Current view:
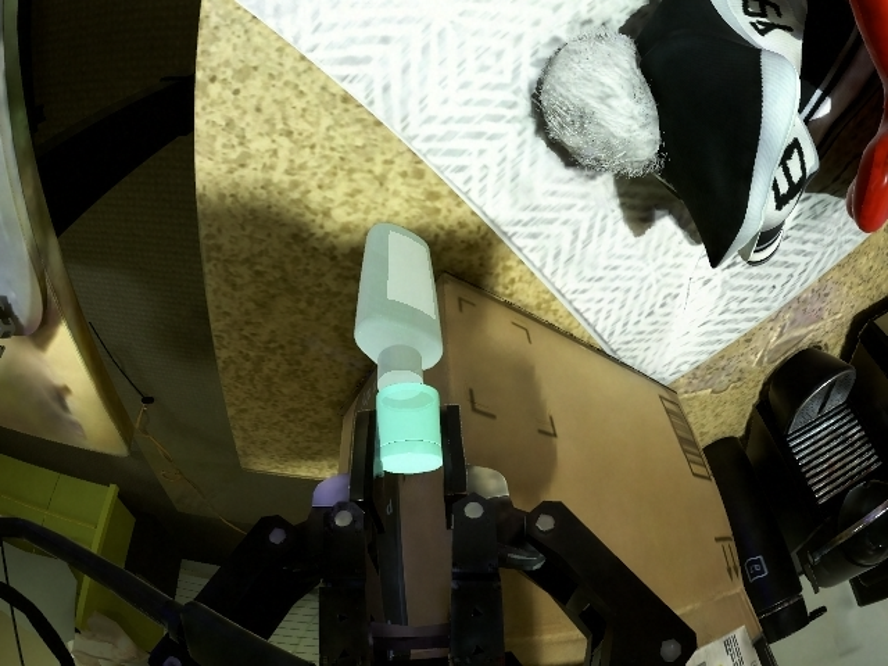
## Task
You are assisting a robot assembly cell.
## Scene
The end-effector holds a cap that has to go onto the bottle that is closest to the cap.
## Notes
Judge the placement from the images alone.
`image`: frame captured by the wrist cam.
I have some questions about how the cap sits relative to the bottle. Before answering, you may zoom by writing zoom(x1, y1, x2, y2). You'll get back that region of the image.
zoom(350, 330, 530, 510)
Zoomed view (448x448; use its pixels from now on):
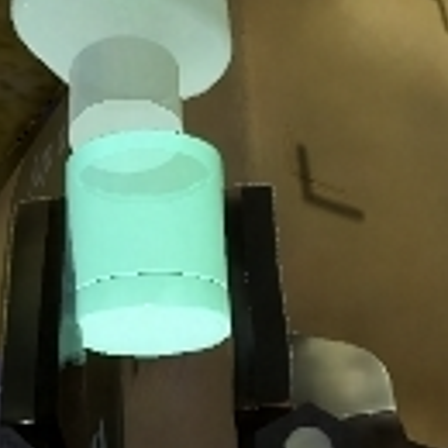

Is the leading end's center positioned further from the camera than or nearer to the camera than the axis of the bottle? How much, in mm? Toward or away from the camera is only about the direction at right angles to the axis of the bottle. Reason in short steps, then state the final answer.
Leading end at (144, 165), bottle at (126, 137)
Gap along the axis ≈ 8.4 mm
Pushed straight on, it lands at (142, 121)
Its miss has a component of 15.2 px nearer to the camera
Scale that way ≈ 4.32 px/mm
Offset = 15.2 / 4.32 = 3.5 mm
=> 3.5 mm nearer

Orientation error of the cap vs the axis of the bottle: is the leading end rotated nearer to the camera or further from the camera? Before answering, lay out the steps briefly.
If it were straight, the cap would be seen about 51° from end-on
It's seen about 64° from end-on
Its tail end leans 64 - 51 = 13° further from the camera, so its leading end points nearer to the camera
=> Nearer

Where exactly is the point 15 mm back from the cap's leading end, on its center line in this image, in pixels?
(148, 261)

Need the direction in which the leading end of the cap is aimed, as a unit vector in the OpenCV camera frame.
[-0.08, -0.82, 0.57]

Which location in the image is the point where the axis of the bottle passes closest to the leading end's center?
(127, 180)

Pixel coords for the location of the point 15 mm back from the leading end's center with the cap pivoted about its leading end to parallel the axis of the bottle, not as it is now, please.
(147, 250)

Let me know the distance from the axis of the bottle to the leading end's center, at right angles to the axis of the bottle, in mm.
4.3
